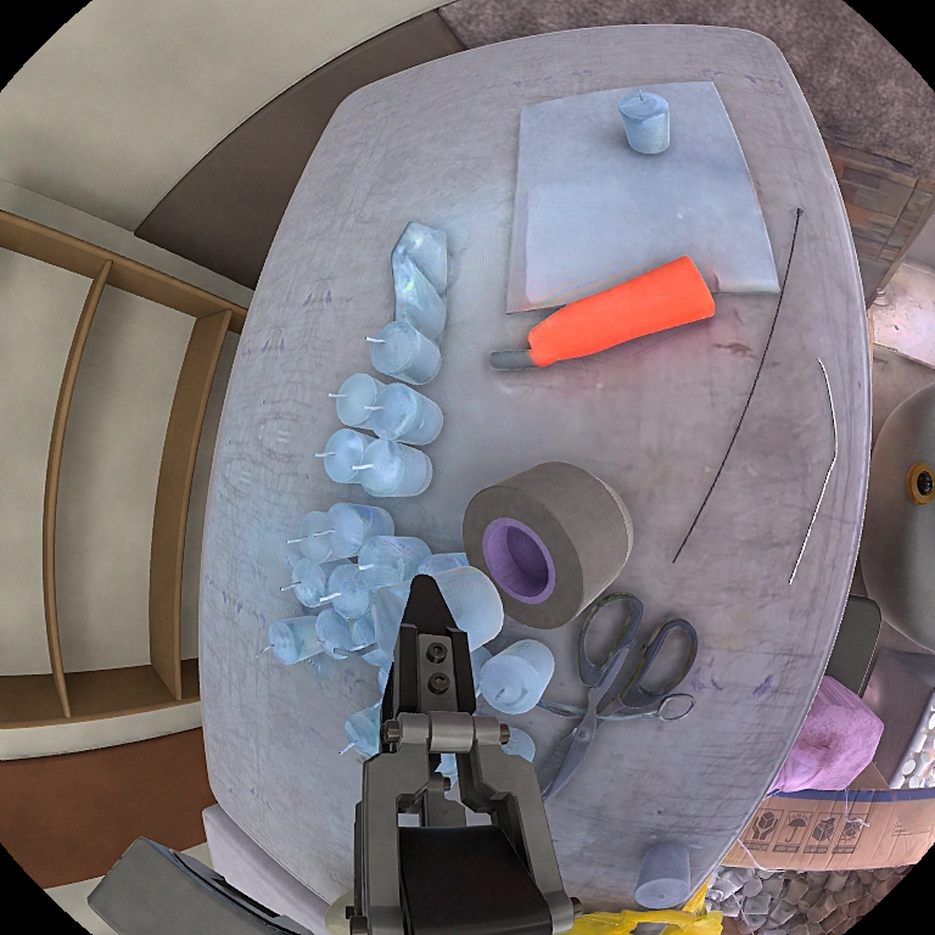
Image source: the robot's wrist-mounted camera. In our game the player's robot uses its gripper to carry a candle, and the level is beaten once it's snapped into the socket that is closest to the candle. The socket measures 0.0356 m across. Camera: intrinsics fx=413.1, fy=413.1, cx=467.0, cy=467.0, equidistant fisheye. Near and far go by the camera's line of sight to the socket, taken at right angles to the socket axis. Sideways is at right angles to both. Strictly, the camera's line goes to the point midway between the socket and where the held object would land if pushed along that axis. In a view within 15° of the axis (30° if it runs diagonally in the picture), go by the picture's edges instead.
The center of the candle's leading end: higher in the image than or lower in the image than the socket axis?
Lower
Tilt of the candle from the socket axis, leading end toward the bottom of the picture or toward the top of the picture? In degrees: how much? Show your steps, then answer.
Leading end at (477, 602)
50 mm back along its center line: (373, 644)
If it were straight, that would be at (379, 662)
The difference has a component of 18.6 px toward the top of the picture
At about 2.75 px/mm, that's 18.6 / 2.75 = 6.8 mm
Its tail end leans asin(6.8 / 50) = 8° that way, so its leading end points toward the bottom of the picture
Answer: Down, 8 degrees
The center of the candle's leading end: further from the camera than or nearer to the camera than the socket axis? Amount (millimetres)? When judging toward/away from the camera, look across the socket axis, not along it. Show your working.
Leading end at (477, 602), socket at (516, 562)
Gap along the axis ≈ 24.4 mm
Pushed straight in, it lands at (515, 576)
Its miss has a component of 8.9 px further from the camera
Scale that way ≈ 1.38 px/mm
Offset = 8.9 / 1.38 = 6.4 mm
Answer: Further, 6.4 mm
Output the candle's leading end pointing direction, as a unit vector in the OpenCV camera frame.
[0.76, -0.13, 0.64]
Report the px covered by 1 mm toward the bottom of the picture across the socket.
2.2
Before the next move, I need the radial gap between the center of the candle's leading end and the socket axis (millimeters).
8.3 mm
